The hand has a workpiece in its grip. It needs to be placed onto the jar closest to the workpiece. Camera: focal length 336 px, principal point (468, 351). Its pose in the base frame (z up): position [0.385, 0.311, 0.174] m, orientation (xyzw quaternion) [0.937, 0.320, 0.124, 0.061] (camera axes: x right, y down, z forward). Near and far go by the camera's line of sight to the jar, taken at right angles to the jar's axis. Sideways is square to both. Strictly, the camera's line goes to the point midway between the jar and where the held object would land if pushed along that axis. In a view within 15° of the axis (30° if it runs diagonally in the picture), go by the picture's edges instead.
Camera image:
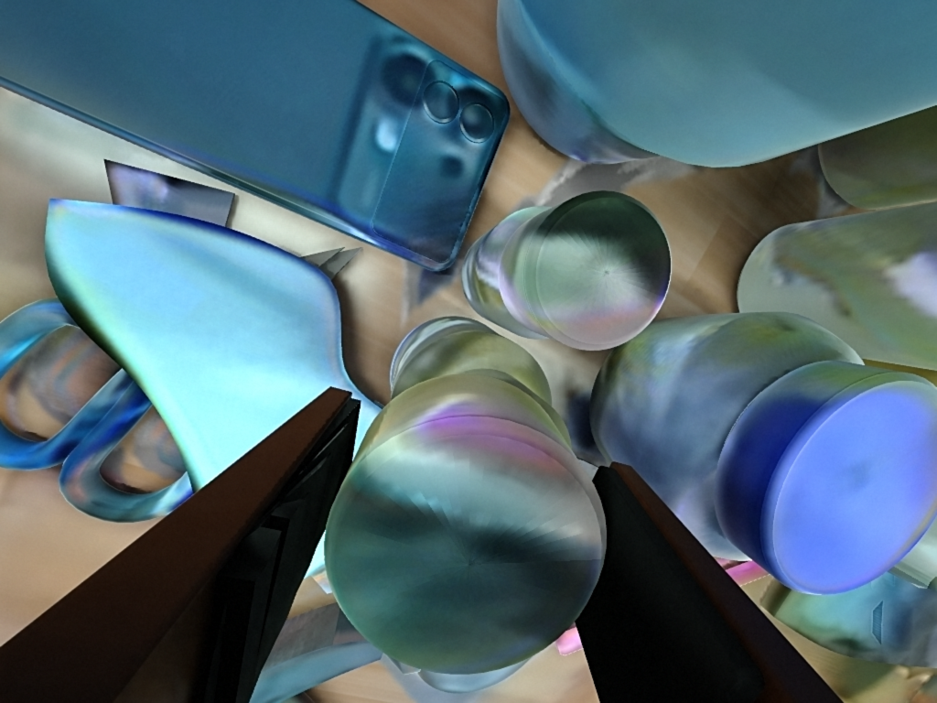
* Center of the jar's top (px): (501, 462)
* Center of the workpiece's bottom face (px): (462, 479)
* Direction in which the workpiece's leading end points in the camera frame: [-0.05, -0.21, 0.98]
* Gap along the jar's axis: 7 mm
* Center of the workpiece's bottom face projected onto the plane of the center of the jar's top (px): (457, 462)
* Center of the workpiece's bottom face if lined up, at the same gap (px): (511, 478)
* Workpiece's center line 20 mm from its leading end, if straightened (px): (483, 547)

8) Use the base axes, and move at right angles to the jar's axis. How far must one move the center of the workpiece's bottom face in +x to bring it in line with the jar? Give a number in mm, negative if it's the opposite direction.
9

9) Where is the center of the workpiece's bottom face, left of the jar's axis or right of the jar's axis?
Left

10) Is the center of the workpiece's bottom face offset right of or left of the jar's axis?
Left

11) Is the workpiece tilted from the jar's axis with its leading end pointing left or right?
Right

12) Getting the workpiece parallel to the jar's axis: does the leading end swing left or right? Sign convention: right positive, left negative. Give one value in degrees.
-8

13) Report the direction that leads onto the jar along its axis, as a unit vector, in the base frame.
[0.00, 0.00, -1.00]

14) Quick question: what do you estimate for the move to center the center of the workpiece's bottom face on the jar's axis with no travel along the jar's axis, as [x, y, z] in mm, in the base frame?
[9.5, 6.3, 0.0]

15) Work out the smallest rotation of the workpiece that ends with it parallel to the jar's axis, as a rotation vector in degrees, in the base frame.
[-6, 6, 0]

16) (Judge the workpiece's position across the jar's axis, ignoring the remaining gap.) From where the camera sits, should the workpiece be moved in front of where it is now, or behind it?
behind

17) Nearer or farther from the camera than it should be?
nearer
